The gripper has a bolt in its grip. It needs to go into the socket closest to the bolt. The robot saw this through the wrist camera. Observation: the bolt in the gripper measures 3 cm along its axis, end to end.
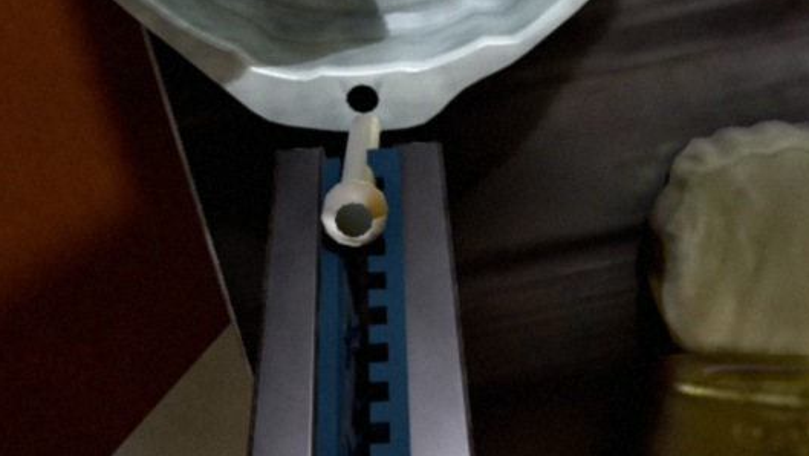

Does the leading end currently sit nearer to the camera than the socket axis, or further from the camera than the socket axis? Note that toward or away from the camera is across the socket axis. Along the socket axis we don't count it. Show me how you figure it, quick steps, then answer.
Leading end at (365, 125), socket at (362, 100)
Gap along the axis ≈ 2.0 mm
Pushed straight in, it lands at (366, 121)
Its miss has a component of 19.9 px further from the camera
Scale that way ≈ 6.66 px/mm
Offset = 19.9 / 6.66 = 3.0 mm
So: Further
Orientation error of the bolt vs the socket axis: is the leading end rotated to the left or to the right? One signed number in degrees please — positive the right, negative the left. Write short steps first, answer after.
Leading end at (365, 125)
30 mm back along its center line: (353, 219)
If it were straight, that would be at (351, 214)
The difference has a component of 2.8 px to the right
At about 9.11 px/mm, that's 2.8 / 9.11 = 0.3 mm
Its back end leans asin(0.3 / 30) = 1° that way, so its leading end points to the left
So: -1
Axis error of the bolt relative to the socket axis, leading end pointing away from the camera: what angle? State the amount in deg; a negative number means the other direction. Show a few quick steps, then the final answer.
If it were straight, the bolt would be seen about 19° from end-on
It's seen about 20° from end-on
Its back end leans 20 - 19 = 1° further from the camera, so its leading end points nearer to the camera
So: -1
